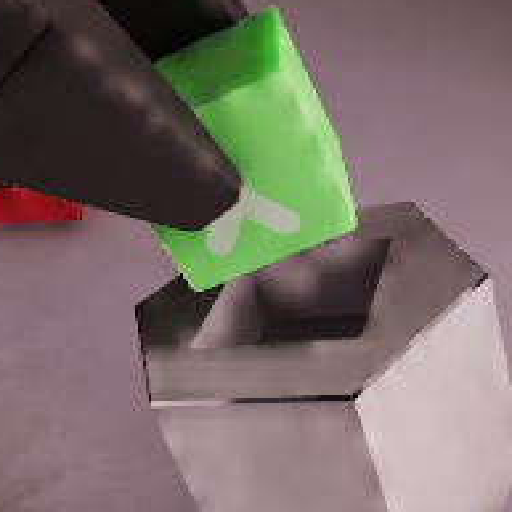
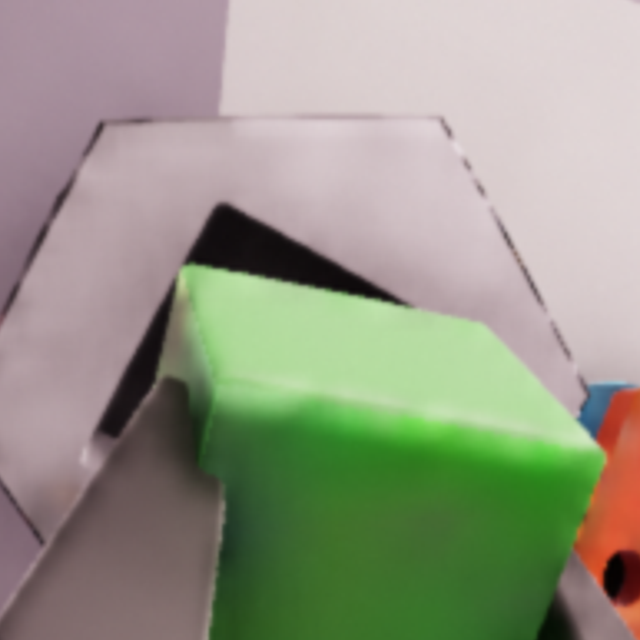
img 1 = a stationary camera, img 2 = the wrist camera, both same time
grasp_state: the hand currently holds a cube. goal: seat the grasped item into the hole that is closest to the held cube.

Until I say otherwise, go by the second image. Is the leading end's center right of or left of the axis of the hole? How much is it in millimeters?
Right, 0.5 mm
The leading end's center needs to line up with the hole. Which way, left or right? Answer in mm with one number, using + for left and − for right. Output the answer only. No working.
+0.5
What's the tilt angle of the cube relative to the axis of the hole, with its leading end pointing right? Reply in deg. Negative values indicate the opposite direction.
-4
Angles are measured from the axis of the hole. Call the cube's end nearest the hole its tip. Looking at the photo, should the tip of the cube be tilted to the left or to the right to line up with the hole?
To the right.
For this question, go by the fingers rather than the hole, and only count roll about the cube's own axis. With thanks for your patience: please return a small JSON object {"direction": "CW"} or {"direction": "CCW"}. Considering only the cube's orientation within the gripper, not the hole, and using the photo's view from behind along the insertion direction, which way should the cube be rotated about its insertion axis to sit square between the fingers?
{"direction": "CW"}
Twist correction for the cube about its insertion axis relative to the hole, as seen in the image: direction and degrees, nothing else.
clockwise 16°
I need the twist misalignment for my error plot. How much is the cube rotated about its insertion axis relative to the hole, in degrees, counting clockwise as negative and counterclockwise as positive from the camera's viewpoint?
16°
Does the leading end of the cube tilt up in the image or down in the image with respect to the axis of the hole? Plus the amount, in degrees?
Up, 10°
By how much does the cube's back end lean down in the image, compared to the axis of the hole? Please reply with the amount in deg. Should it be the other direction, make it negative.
+10
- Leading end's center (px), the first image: (272, 216)
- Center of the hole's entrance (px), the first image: (294, 290)
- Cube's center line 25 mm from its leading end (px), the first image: (199, 85)
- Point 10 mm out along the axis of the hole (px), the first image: (278, 241)
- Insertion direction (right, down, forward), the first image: [0.29, 0.82, 0.48]
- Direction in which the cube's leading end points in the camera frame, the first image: [0.43, 0.72, 0.54]
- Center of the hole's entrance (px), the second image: (278, 402)
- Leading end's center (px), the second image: (300, 436)
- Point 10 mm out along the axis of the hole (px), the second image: (288, 426)
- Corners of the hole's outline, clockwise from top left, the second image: (217, 198), (479, 345), (333, 590), (76, 462)
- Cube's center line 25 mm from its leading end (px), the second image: (362, 584)
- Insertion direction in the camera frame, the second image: [-0.05, -0.34, 0.94]
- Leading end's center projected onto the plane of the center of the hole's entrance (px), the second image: (284, 400)
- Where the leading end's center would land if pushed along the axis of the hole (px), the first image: (296, 291)
